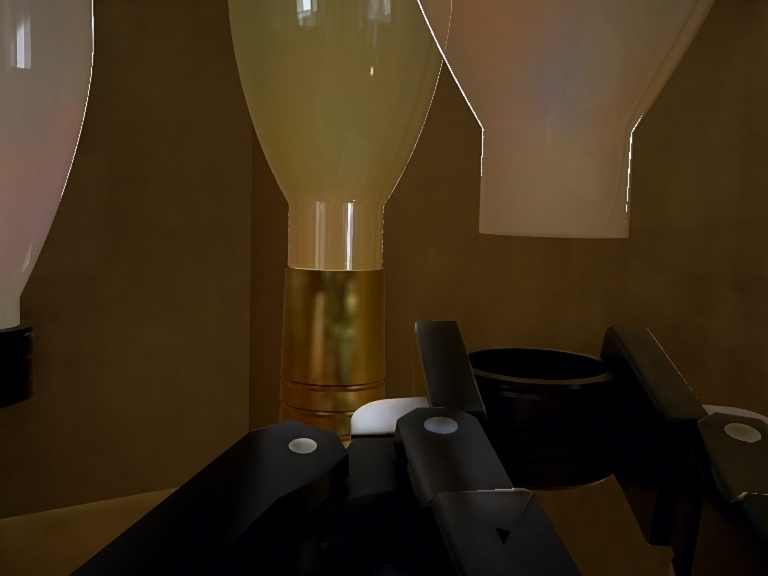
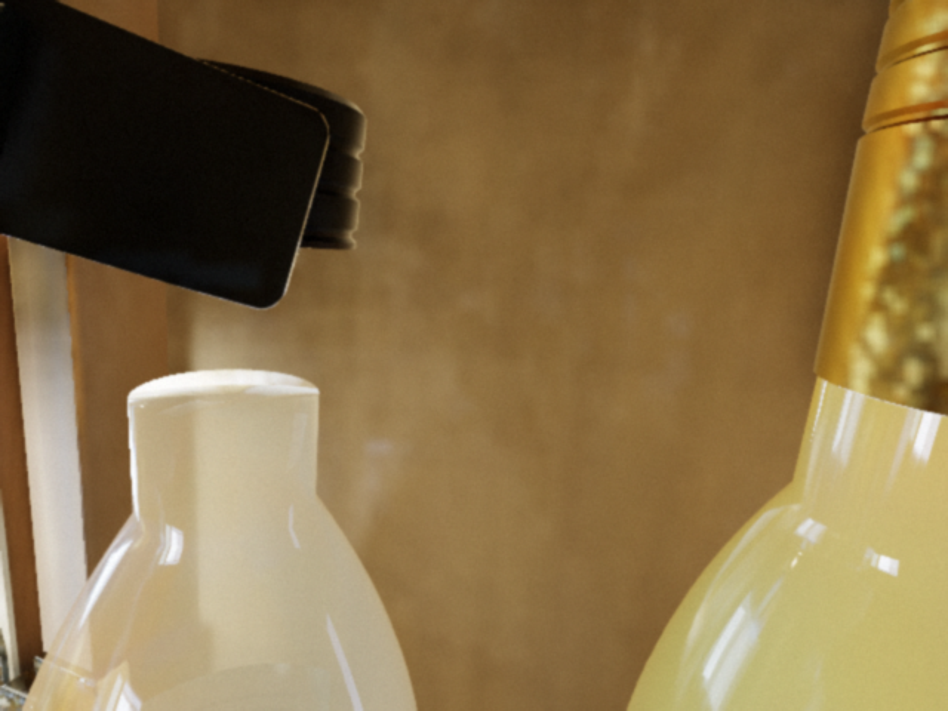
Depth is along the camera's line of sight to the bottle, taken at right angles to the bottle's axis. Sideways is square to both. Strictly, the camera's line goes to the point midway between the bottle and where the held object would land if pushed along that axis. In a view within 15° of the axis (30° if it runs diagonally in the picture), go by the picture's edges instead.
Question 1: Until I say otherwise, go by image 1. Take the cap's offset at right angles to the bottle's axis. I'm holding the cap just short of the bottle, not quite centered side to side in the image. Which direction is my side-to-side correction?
Rightward.
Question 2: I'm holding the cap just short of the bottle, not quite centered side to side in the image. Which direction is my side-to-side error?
Leftward.
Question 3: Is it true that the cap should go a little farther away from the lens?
No
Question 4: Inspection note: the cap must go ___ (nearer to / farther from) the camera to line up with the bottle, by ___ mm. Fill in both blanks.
Nearer to, 1.5 mm
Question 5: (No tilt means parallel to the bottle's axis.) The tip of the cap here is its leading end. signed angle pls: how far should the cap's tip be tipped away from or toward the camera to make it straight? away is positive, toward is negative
+2°
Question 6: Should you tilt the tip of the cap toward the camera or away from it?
away
